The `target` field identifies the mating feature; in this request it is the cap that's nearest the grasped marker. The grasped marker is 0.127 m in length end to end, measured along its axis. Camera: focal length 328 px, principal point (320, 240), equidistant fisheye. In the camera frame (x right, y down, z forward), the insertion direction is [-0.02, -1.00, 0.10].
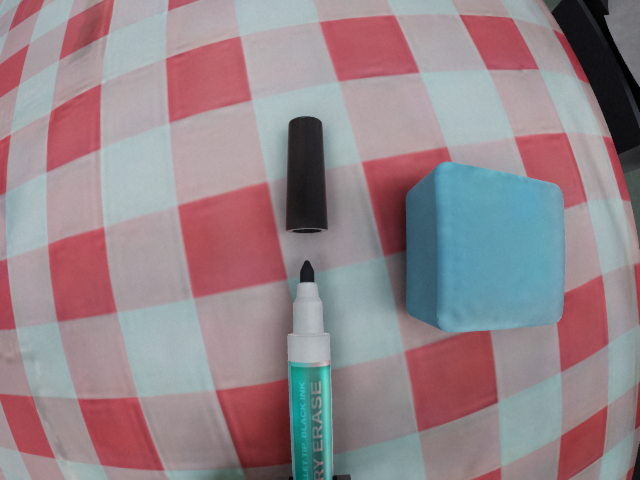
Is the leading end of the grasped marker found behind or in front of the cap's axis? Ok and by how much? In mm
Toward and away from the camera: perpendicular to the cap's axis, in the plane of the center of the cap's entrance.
Can't tell exactly from this view: probably between 9.0 mm in front and 4.0 mm behind. A closer look or another angle would help.
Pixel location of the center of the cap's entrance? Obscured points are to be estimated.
(307, 231)
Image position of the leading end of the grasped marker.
(306, 260)
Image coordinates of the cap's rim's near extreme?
(306, 229)
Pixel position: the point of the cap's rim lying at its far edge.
(307, 232)
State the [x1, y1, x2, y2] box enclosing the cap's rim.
[292, 229, 321, 232]
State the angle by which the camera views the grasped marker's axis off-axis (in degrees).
81°
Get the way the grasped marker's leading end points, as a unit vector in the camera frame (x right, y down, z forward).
[-0.03, -0.98, 0.22]
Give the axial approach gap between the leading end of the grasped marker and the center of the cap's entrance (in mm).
11.3 mm
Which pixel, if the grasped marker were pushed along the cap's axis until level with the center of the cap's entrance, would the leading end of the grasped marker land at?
(306, 229)
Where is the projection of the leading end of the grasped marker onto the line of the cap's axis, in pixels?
(307, 260)
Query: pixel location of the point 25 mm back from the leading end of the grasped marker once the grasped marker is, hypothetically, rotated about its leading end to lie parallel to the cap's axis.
(308, 329)
